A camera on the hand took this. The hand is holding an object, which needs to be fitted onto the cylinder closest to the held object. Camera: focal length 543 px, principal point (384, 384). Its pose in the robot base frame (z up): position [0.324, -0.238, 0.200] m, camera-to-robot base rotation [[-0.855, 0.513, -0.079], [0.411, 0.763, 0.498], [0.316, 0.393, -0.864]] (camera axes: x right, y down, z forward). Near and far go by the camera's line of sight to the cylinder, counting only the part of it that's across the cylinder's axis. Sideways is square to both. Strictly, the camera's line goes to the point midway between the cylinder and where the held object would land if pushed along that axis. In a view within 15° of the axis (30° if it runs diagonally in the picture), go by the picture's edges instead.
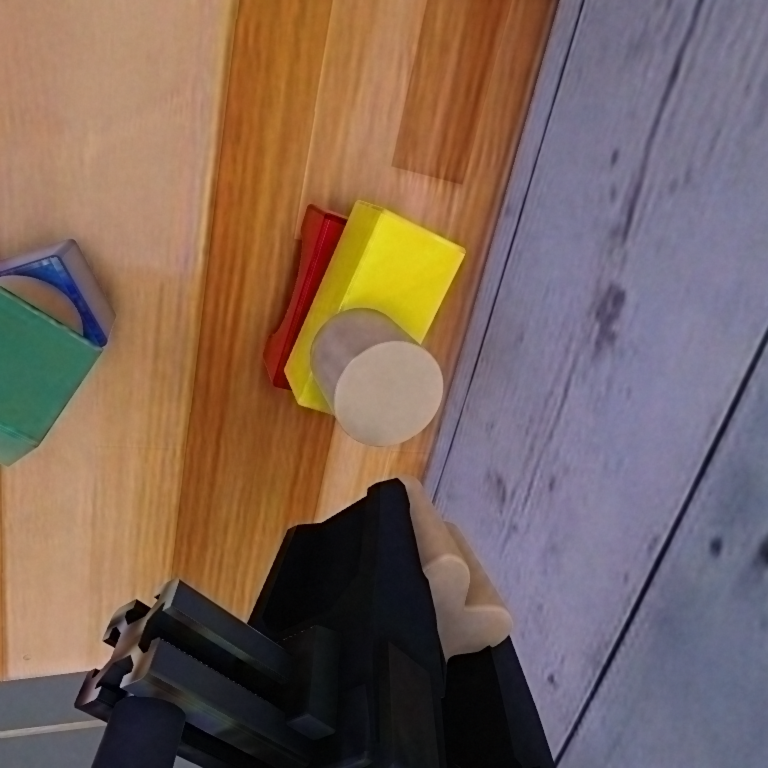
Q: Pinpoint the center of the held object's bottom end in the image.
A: (390, 542)
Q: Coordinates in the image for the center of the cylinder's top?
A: (390, 396)
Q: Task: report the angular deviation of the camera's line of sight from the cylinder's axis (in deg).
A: 31.8
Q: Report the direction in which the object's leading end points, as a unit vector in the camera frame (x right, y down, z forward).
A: [-0.26, -0.39, 0.88]
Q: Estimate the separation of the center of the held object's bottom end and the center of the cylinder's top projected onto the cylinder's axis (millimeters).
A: 26.8
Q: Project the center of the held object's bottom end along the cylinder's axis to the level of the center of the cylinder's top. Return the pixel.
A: (356, 474)
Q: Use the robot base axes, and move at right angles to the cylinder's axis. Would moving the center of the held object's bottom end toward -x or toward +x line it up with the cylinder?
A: -x
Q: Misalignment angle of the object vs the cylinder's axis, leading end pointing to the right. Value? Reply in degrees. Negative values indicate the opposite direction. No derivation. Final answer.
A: 2.9
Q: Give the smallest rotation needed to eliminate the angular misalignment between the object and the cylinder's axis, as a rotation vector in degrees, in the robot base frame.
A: [-2, -3, 0]
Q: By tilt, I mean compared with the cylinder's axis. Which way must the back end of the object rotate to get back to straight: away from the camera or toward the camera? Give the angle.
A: Away from the camera, 2.1°
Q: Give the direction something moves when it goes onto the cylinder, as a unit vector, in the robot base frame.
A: [0.00, 0.00, -1.00]
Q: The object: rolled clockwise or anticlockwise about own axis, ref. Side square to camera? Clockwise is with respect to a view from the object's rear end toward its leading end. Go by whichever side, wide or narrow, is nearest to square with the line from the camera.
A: Anticlockwise
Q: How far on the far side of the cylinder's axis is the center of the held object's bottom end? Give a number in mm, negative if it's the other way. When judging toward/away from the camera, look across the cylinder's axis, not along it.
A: 14.1
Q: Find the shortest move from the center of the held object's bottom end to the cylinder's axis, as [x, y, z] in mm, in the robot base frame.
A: [-17.2, -14.5, 0.0]
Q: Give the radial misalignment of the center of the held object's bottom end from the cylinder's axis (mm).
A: 22.5
